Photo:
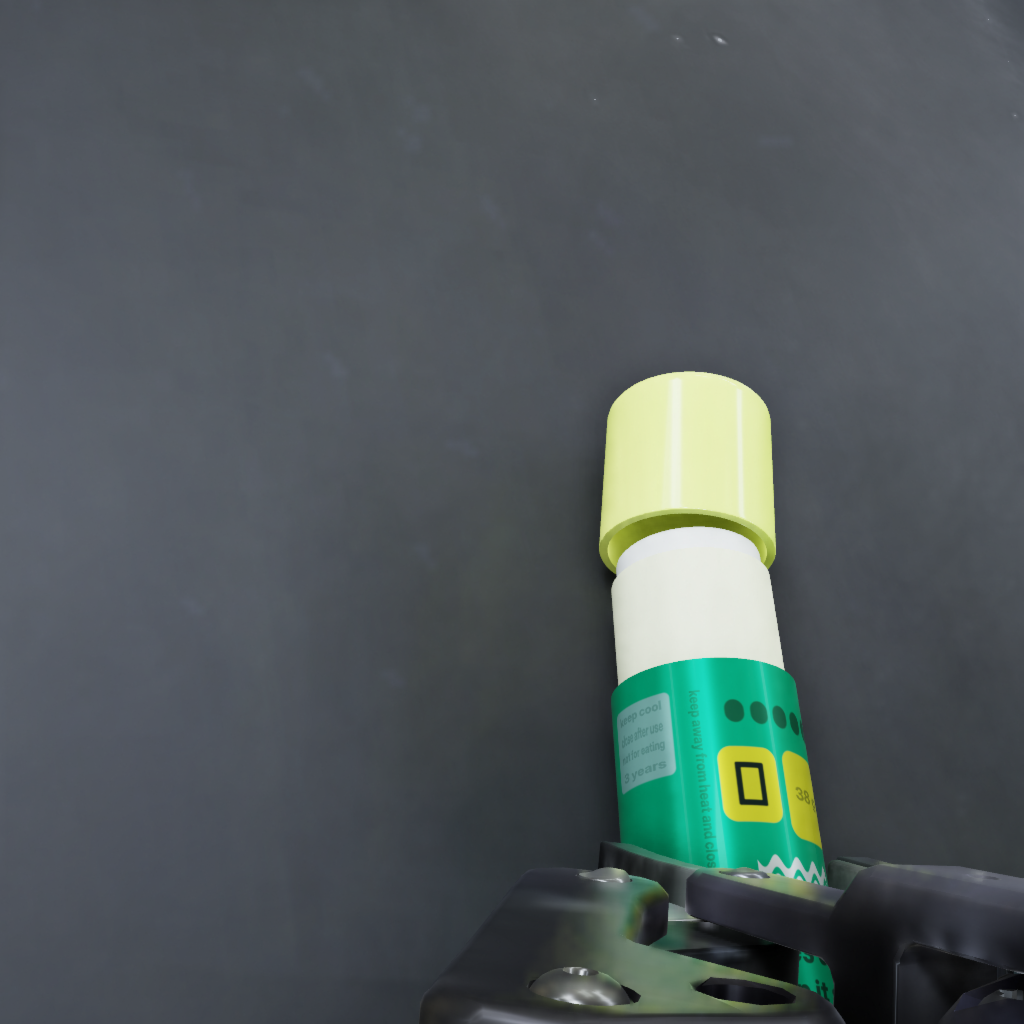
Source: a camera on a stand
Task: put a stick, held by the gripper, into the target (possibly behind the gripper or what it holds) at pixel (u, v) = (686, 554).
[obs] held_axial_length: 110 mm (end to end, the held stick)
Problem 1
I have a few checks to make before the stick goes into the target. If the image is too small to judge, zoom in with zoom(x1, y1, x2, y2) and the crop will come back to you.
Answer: zoom(330, 390, 940, 1000)
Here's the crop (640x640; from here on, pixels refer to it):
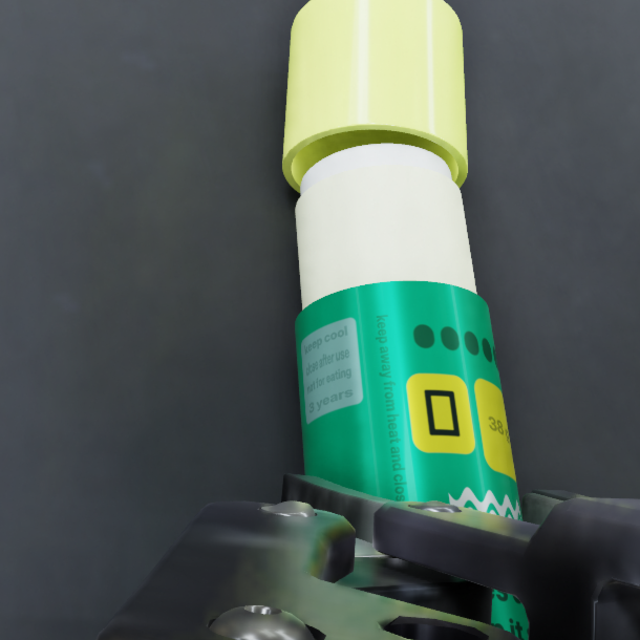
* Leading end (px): [374, 179]
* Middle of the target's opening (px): [373, 172]
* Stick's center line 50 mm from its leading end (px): [409, 482]
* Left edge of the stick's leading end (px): [299, 185]
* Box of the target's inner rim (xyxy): [291, 129, 458, 209]
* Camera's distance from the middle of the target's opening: 20.4 cm
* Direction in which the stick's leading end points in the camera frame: [-0.02, -0.85, 0.53]
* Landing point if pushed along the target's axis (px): [374, 169]
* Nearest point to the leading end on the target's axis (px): [373, 182]
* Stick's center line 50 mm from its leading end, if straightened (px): [371, 483]
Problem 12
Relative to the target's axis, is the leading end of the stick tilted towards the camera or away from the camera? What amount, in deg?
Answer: 0°
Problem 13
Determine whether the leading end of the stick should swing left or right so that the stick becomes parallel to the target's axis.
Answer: Right
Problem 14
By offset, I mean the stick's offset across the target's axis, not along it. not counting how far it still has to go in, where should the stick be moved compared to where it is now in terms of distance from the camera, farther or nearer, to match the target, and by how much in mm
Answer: farther, 0.9 mm
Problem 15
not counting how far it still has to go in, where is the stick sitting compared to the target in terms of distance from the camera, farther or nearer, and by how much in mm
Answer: nearer, 0.9 mm
